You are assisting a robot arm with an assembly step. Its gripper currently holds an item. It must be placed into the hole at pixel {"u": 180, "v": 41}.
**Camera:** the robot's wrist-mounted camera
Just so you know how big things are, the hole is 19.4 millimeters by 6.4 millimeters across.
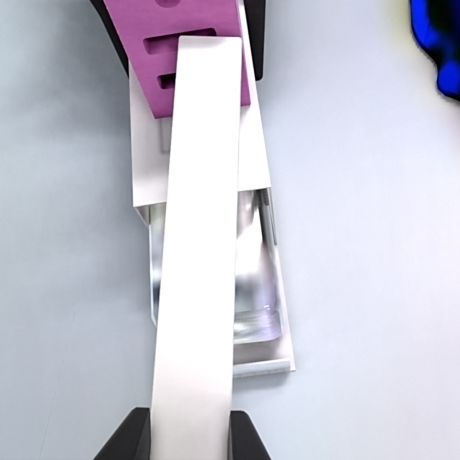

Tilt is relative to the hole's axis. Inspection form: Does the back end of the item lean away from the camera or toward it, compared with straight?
The back end leans 5° away from the camera.

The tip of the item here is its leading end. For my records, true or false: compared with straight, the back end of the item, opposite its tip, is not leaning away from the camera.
False

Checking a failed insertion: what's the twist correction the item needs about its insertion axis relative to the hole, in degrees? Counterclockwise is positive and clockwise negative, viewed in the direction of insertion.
7°

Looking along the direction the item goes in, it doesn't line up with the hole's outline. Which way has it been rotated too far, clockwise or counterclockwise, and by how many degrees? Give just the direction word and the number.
clockwise 7

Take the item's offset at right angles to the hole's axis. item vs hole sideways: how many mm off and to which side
8 mm, right

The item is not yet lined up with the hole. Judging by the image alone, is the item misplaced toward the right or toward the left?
Toward the right

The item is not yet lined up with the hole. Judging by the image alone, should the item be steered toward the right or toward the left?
Toward the left

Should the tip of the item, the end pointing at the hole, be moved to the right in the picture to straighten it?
No

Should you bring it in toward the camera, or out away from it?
Out away from it

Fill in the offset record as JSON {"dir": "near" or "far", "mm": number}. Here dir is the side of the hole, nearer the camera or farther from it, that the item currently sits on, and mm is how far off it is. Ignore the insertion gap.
{"dir": "near", "mm": 4}
